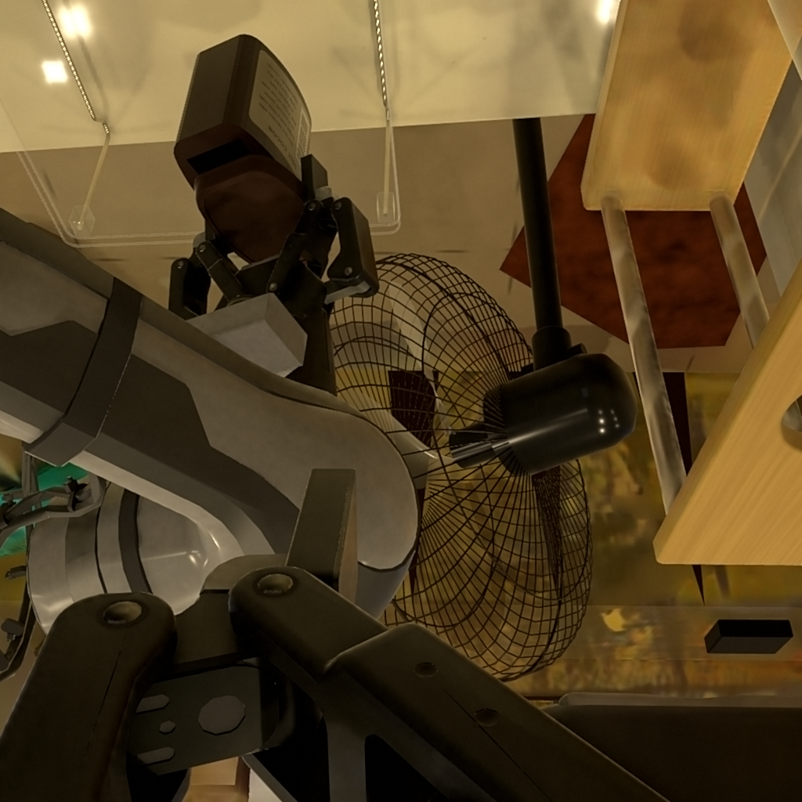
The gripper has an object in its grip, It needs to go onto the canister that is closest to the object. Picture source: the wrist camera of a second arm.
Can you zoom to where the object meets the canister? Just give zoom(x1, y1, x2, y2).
zoom(150, 70, 440, 360)
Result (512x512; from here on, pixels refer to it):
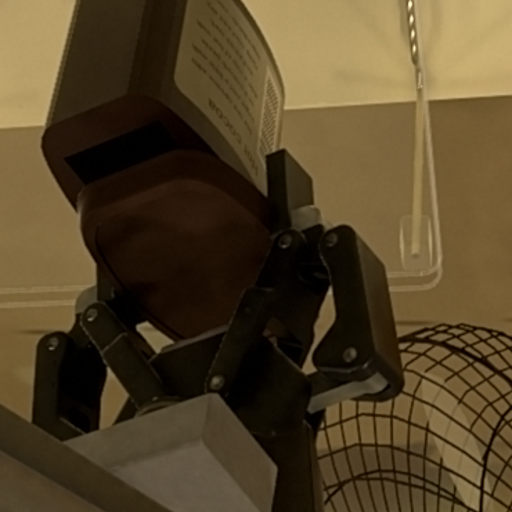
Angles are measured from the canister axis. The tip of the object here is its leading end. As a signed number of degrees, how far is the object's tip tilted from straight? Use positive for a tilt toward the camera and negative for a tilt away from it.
+3.9°
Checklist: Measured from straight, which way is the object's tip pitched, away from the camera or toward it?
The tip is pitched 3.9° toward the camera.
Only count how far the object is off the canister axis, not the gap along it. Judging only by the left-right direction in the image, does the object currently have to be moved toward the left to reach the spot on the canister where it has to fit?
Yes
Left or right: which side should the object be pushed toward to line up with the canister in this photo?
left
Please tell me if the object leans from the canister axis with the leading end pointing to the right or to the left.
left
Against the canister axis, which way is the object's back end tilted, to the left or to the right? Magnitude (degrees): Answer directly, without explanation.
4.7° right
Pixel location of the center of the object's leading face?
(205, 251)
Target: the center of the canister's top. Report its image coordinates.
(158, 200)
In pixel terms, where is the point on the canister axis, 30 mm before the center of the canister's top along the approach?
(148, 255)
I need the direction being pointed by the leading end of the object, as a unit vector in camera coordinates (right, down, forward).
[-0.05, -0.86, 0.50]
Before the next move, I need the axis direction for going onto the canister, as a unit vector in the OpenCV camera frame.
[0.01, -0.82, 0.58]
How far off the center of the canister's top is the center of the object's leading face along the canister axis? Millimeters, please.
23.8 mm
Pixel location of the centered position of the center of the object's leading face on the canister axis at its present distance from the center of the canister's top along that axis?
(150, 243)
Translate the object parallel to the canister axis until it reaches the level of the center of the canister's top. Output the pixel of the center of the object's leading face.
(211, 208)
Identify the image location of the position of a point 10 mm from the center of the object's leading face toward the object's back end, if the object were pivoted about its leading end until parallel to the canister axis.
(202, 269)
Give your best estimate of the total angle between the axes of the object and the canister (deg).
6.1
